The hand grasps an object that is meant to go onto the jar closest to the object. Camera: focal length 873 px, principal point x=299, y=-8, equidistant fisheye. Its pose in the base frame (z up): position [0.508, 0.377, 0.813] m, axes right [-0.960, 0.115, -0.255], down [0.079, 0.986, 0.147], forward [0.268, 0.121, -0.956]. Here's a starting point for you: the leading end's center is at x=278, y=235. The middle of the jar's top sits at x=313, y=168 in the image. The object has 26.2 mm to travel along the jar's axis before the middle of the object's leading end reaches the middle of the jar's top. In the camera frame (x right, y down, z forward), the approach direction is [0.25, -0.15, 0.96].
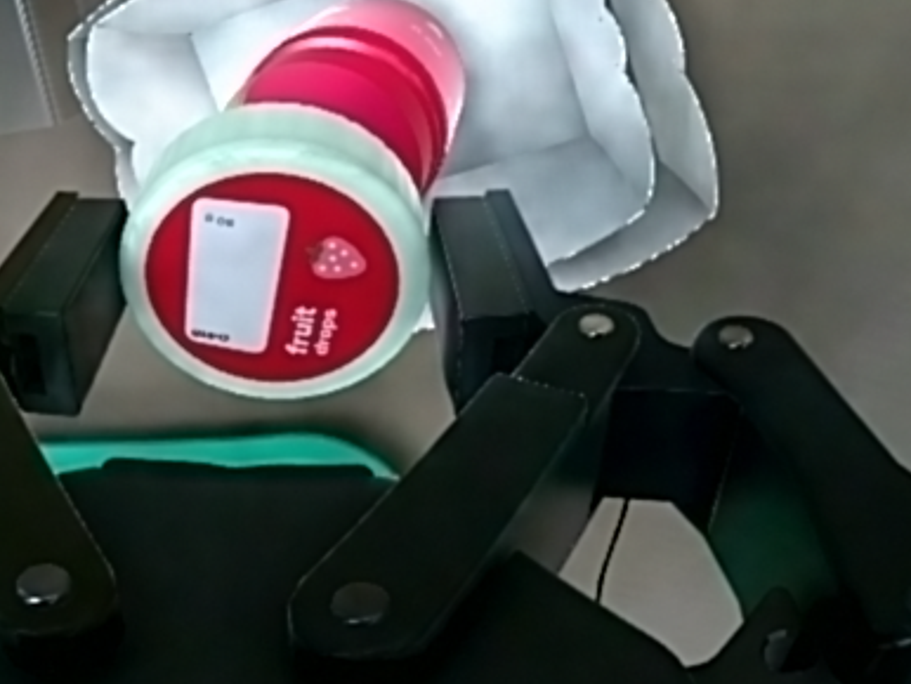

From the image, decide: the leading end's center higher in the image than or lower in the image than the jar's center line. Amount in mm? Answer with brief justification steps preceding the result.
Leading end at x=278, y=235, jar at x=313, y=168
Gap along the axis ≈ 26.2 mm
Pushed straight on, it lands at x=312, y=187
Its miss has a component of 19.1 px down in the image
Scale that way ≈ 4.27 px/mm
Offset = 19.1 / 4.27 = 4.5 mm
=> lower, 4.5 mm

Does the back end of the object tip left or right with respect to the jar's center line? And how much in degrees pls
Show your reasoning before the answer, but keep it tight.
Leading end at x=278, y=235
10 mm back along its center line: x=275, y=262
If it were straight, that would be at x=263, y=257
The difference has a component of 11.6 px right
At about 5.36 px/mm, that's 11.6 / 5.36 = 2.2 mm
Its back end leans asin(2.2 / 10) = 13° that way, so its leading end points left
=> right, 13°

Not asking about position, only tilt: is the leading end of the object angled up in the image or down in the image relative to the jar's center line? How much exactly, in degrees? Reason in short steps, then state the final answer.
Leading end at x=278, y=235
10 mm back along its center line: x=275, y=262
If it were straight, that would be at x=263, y=257
The difference has a component of 5.0 px down in the image
At about 4.9 px/mm, that's 5.0 / 4.9 = 1.0 mm
Its back end leans asin(1.0 / 10) = 6° that way, so its leading end points up in the image
=> up, 6°

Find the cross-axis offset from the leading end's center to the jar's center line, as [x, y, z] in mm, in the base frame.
[-0.9, -4.4, 0.0]

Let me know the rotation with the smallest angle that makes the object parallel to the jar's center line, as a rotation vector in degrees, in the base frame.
[7, 12, 0]

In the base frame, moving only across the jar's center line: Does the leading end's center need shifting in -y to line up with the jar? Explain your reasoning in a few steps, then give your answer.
Move right ≈ 0.3 mm, along [-0.99, 0.12, 0.00]
Move down in the image ≈ -4.5 mm, along [0.12, 0.99, 0.00]
y: 0.3 × 0.12 + -4.5 × 0.99 = -4.4 mm
=> yes

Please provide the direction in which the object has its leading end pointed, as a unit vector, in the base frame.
[0.20, -0.13, -0.97]

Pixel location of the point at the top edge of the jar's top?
x=314, y=61

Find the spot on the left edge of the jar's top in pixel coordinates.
x=209, y=158

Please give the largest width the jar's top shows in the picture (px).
218 px

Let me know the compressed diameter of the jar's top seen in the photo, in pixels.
198 px

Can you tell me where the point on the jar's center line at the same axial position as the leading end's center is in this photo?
x=280, y=214
